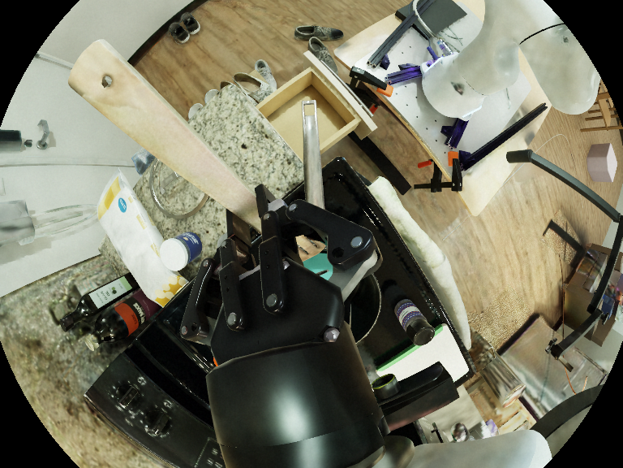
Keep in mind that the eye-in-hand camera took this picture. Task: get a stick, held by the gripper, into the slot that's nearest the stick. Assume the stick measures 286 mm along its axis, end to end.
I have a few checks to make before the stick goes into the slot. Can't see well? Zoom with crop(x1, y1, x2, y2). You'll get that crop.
crop(200, 170, 370, 340)
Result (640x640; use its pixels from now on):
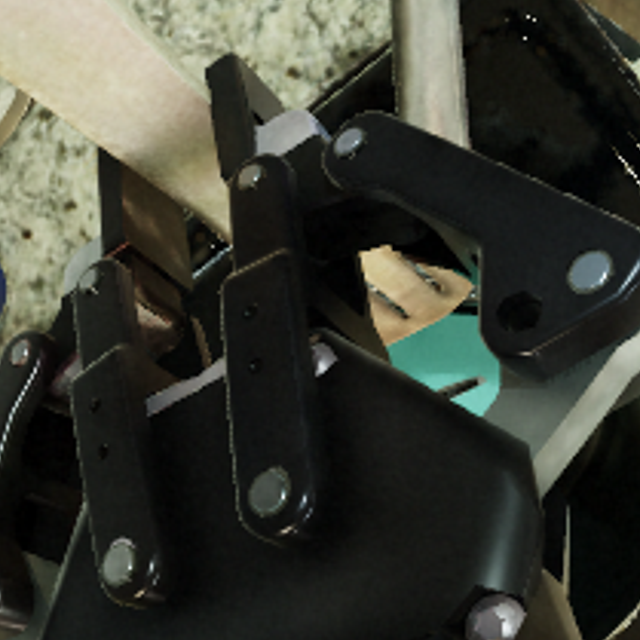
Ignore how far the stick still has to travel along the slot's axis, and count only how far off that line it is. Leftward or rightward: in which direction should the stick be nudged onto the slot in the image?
Leftward
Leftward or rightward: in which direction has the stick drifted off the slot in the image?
Rightward
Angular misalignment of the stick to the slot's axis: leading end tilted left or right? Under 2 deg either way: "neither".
right
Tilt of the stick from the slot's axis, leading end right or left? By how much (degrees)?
right, 13 deg
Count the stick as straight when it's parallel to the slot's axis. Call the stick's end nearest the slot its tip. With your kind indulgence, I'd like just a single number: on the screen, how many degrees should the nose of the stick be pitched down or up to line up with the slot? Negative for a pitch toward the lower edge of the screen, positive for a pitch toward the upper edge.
+10°
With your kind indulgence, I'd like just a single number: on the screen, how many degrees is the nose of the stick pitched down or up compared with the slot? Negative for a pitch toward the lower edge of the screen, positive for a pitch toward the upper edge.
-10°
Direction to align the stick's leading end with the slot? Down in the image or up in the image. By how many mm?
down, 22.8 mm
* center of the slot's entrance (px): (420,405)
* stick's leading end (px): (419,327)
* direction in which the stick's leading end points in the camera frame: [0.37, 0.38, 0.85]
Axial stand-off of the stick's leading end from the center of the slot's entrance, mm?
Hard to tell when looking along the axis: about 63 to 101 mm. A side view would settle it.
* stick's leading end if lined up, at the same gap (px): (380,396)
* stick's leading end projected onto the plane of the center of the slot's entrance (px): (450,351)
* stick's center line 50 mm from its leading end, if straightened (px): (390,304)
